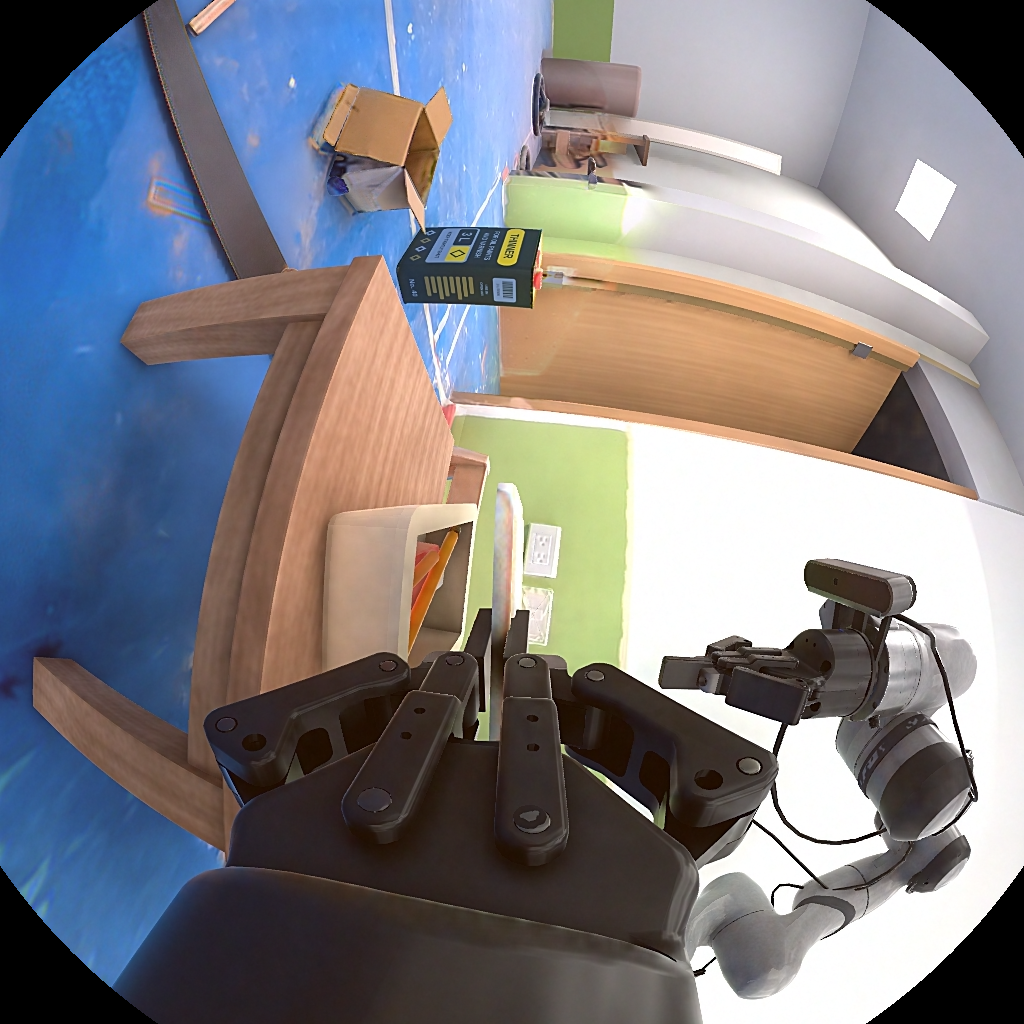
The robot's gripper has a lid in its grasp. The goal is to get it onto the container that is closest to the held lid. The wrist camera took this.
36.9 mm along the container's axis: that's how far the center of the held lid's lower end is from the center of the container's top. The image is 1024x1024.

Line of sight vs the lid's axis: 87 deg
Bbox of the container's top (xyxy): [393, 503, 478, 759]
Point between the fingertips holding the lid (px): [504, 633]
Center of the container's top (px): [445, 599]
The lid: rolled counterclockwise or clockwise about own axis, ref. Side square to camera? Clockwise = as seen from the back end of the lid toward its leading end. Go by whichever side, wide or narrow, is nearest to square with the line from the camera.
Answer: Counterclockwise
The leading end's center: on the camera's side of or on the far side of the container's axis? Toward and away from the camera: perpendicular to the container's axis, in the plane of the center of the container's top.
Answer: Camera's side
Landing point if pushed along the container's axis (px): [438, 599]
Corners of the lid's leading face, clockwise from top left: [496, 476], [514, 505], [509, 664], [488, 802]
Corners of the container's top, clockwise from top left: [409, 504], [478, 503], [463, 643], [393, 759]
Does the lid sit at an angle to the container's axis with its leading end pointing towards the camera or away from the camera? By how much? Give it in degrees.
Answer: Towards, 1 deg
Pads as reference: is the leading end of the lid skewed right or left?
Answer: Left
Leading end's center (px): [505, 609]
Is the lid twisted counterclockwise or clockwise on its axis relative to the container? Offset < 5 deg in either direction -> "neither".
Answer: neither
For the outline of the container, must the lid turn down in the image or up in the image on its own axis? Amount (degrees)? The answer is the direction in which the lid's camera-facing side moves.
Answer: Down, 4 deg
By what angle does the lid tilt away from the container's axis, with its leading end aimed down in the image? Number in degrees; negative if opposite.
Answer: +6
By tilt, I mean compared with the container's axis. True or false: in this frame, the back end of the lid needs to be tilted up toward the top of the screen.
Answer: False
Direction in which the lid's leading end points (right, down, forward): [-1.00, -0.03, 0.04]
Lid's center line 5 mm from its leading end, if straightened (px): [514, 610]
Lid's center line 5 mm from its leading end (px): [514, 609]
